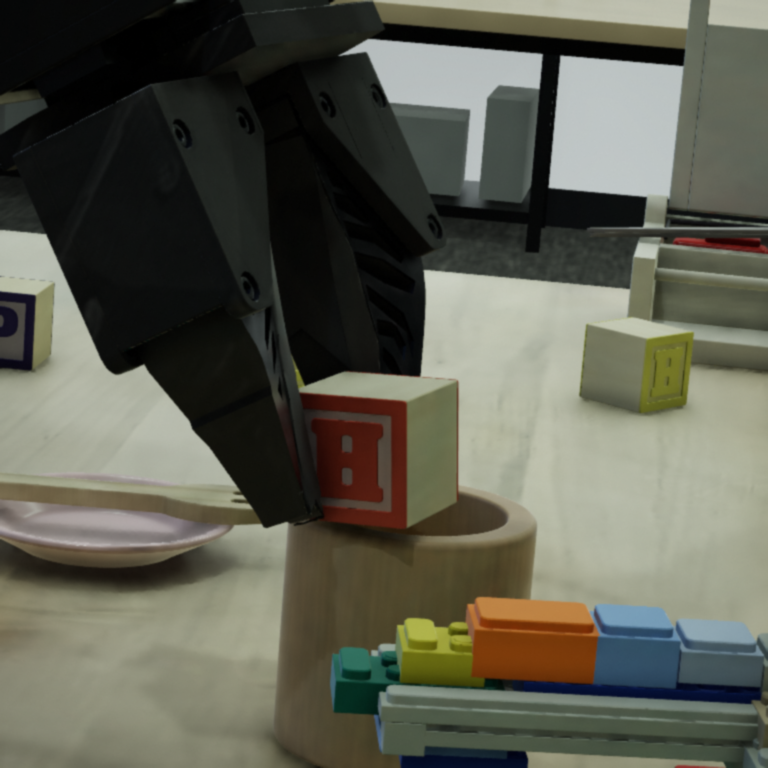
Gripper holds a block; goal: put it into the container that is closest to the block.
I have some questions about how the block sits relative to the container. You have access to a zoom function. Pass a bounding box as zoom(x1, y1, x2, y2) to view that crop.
zoom(160, 280, 570, 690)
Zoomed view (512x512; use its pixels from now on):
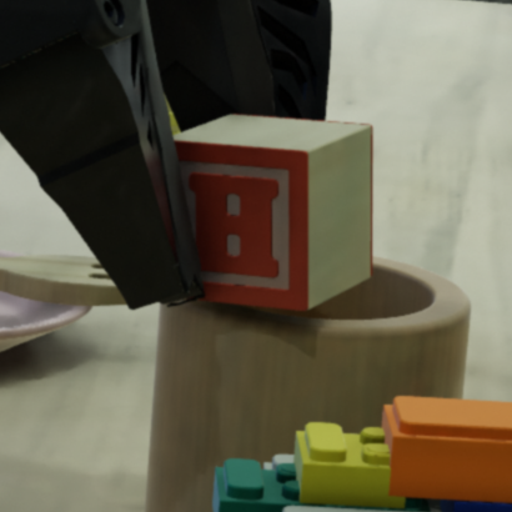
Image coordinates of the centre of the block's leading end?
[268, 287]
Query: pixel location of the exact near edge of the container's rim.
[315, 317]
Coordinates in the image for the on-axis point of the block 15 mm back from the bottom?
[267, 206]
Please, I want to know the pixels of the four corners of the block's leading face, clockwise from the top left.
[160, 296], [231, 263], [372, 277], [306, 311]
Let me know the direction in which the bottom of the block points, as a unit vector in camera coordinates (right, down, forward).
[0.00, 0.98, 0.18]
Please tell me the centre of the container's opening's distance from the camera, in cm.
62.0 cm
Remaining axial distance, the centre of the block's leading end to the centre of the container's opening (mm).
3.1 mm
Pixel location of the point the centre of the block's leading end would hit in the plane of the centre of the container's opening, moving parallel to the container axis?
[266, 303]
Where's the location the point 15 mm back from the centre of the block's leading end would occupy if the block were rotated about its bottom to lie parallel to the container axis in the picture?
[274, 207]
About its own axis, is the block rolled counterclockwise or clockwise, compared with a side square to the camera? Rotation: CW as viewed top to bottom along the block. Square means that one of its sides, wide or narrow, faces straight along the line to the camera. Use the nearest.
clockwise
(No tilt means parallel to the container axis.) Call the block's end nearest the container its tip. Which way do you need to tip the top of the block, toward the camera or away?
toward
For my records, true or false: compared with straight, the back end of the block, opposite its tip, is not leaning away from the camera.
False
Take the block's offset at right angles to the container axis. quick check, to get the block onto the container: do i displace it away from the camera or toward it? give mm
away from the camera, 15.0 mm
